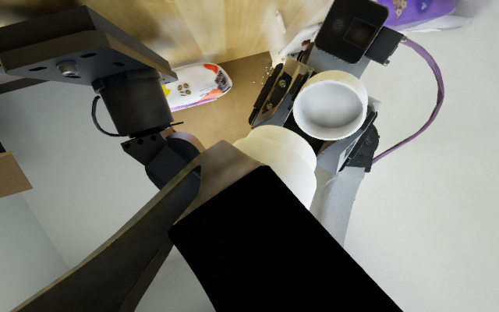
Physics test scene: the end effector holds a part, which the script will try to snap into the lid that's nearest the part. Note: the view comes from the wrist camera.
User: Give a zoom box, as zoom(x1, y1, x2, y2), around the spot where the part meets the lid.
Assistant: zoom(200, 30, 420, 250)
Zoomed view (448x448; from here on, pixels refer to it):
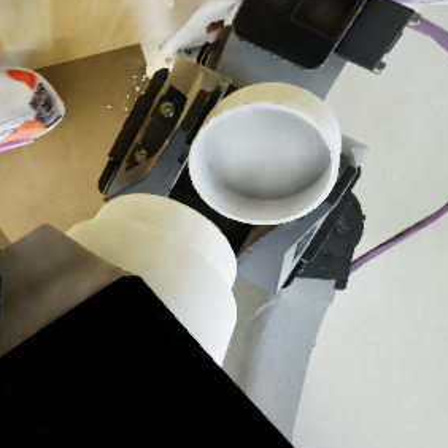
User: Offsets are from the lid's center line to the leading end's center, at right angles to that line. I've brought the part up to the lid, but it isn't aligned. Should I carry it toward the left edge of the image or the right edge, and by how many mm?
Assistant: The right edge, 12.0 mm
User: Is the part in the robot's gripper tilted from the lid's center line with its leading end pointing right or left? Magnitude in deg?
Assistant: 1.9 deg right
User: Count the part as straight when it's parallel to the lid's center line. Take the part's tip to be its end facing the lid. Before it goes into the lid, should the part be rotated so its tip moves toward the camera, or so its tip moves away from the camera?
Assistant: It should be rotated so its tip moves away from the camera.
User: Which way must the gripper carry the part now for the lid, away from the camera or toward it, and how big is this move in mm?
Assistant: Toward the camera, 1.3 mm.
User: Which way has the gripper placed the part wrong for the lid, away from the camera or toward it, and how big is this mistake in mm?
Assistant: Away from the camera, 1.3 mm.
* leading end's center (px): (160, 253)
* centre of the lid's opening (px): (257, 170)
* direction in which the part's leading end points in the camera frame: [0.45, -0.70, 0.55]
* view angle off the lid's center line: 32.9 deg
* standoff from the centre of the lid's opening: 35.4 mm
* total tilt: 4.4 deg
